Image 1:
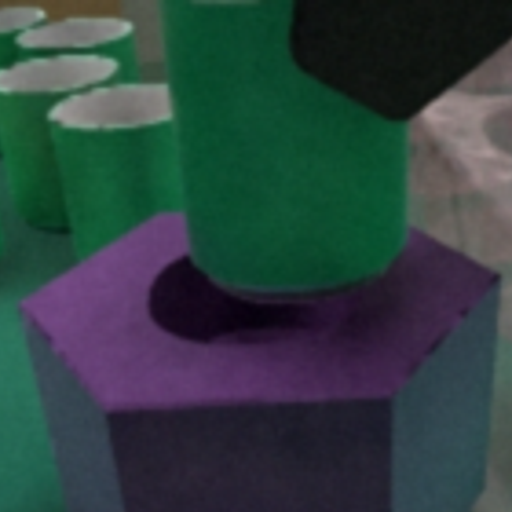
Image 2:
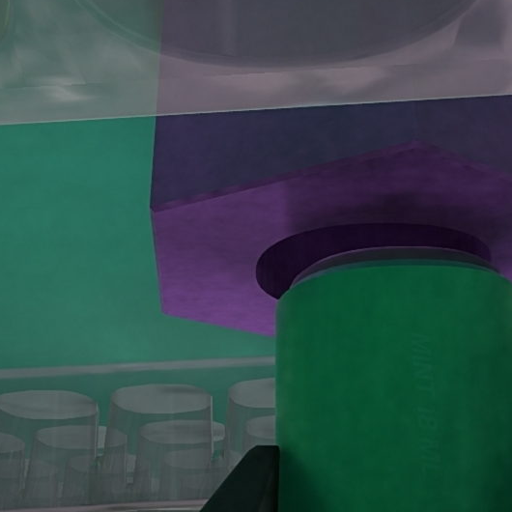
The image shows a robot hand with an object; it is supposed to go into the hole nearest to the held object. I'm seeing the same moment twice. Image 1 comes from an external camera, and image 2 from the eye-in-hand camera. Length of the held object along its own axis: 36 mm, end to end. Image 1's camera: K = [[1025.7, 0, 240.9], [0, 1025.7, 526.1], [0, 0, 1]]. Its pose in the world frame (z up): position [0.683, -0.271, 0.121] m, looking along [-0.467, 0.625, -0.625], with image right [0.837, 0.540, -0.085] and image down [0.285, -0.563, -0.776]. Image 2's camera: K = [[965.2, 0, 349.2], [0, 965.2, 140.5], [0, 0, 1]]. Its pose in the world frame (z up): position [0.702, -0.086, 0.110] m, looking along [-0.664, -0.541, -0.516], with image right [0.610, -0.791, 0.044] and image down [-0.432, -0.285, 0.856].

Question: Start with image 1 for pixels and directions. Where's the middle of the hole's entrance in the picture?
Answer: (254, 287)
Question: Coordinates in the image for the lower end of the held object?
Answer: (298, 265)
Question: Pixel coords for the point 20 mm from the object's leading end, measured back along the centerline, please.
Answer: (289, 109)
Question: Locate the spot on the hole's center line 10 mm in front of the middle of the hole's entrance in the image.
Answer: (248, 216)
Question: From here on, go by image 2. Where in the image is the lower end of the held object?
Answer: (394, 277)
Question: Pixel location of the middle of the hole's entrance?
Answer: (373, 271)
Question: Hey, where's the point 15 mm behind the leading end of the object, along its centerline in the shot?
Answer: (403, 394)
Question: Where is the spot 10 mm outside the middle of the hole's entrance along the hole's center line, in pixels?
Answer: (377, 342)
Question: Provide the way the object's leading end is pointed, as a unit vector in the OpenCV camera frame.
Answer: [-0.04, -0.86, 0.51]
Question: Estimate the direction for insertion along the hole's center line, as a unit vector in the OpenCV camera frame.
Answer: [-0.04, -0.86, 0.52]
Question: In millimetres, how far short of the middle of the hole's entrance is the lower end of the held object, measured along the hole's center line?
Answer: 4 mm
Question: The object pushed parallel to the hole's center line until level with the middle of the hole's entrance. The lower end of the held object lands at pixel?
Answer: (392, 252)
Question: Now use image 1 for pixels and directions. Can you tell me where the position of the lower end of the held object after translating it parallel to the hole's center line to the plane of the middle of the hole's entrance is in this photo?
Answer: (299, 290)
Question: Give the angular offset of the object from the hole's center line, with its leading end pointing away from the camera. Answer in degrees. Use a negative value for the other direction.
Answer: 0.1
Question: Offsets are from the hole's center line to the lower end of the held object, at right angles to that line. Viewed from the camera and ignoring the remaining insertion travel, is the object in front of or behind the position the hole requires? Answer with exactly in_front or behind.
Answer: in_front
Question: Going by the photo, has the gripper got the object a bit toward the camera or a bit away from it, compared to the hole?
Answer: A bit toward the camera, 2 mm.
